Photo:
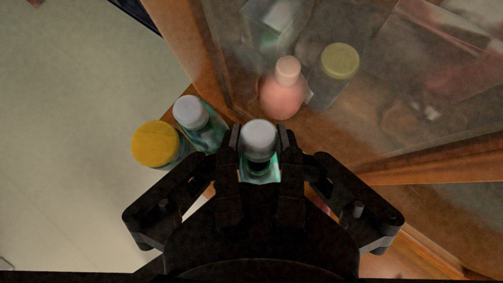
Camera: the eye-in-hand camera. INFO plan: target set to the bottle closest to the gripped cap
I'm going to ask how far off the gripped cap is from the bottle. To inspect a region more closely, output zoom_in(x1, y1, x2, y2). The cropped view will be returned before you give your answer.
zoom_in(210, 100, 310, 200)
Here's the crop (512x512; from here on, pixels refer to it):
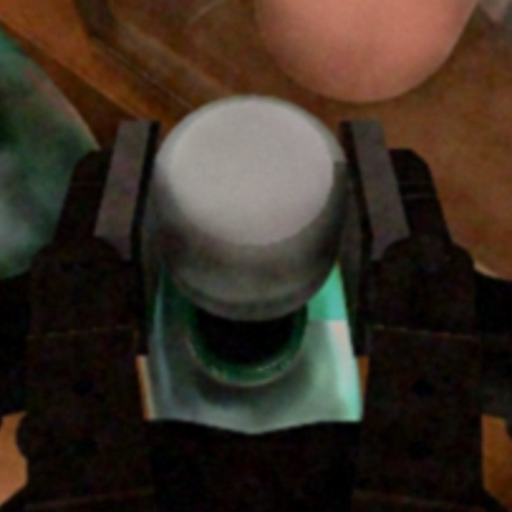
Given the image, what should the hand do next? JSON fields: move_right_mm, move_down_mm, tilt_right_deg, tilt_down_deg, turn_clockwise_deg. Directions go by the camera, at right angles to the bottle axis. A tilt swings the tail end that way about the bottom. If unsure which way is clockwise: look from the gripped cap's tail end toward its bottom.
{"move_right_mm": -0.8, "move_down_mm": 12.1, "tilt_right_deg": -1, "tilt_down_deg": 13, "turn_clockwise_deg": 0}
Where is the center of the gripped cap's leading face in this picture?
[249, 237]
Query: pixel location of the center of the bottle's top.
[245, 311]
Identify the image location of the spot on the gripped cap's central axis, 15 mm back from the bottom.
[250, 197]
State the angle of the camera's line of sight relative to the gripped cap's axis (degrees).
25°
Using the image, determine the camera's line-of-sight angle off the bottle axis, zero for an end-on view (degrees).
8°
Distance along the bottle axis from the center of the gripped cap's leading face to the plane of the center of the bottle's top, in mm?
Unclear when looking along the axis: roughly 2 to 22 mm. A look from the side would help.
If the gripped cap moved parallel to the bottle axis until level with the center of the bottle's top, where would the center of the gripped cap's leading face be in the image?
[249, 244]
